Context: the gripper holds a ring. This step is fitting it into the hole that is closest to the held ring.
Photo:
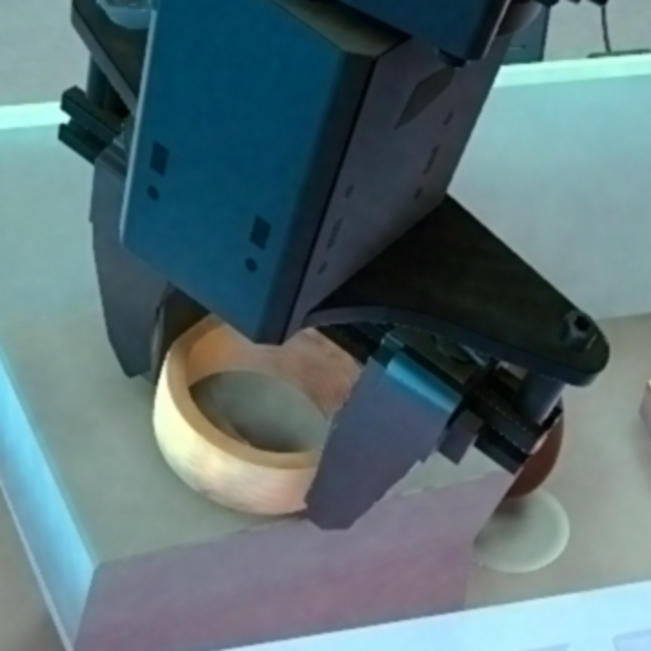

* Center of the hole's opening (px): (307, 393)
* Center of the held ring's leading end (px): (254, 432)
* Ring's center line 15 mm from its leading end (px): (271, 384)
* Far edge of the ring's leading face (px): (282, 366)
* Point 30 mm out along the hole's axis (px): (351, 290)
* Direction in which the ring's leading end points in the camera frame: [-0.33, 0.54, 0.77]
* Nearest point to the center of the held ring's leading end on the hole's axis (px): (309, 388)
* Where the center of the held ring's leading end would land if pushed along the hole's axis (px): (252, 437)

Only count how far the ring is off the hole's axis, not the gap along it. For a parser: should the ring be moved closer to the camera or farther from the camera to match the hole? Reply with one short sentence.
It should be moved farther from the camera.

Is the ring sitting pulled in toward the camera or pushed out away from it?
Pulled in toward the camera, 17.9 mm.

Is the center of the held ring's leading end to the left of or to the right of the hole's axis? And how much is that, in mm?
Left, 6.9 mm

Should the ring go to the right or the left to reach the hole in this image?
The right

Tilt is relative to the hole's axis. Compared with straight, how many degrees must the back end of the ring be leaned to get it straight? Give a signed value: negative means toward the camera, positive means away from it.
+3°
